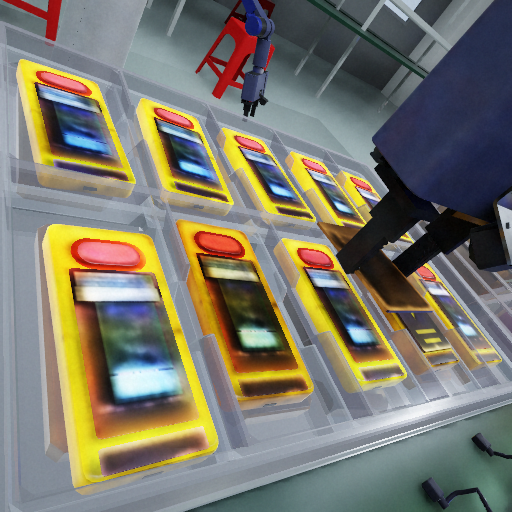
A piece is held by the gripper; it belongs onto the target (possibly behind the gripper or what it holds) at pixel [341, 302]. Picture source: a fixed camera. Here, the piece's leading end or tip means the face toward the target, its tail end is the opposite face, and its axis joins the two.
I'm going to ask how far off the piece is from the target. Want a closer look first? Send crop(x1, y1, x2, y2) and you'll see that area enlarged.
crop(210, 210, 460, 460)
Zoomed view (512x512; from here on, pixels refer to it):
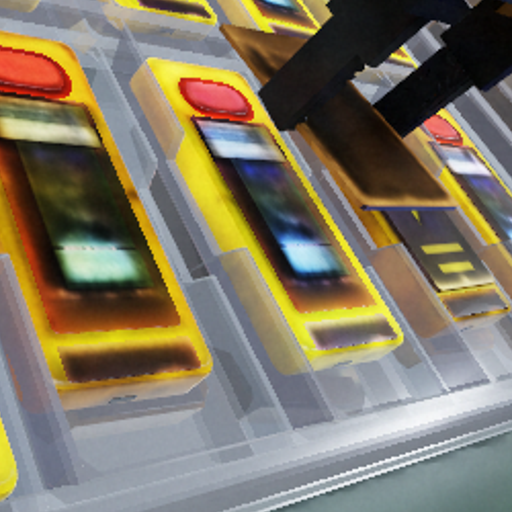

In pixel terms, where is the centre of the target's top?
(270, 188)

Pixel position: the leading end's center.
(332, 115)

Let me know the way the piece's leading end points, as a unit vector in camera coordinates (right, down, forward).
[-0.46, 0.73, 0.50]

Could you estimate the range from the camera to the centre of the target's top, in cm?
31.9 cm

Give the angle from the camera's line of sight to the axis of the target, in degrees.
60°

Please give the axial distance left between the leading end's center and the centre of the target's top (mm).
37.6 mm

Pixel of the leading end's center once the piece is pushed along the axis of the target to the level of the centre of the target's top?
(264, 179)

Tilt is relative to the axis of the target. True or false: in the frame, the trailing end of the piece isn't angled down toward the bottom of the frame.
True

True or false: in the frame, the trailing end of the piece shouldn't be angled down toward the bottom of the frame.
False

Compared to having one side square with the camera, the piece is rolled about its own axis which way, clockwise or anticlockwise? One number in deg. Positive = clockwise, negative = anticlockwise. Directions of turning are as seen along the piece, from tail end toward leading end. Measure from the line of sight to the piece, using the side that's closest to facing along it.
30

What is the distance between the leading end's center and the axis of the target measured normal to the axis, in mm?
4.3 mm

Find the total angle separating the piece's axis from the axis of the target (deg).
6°
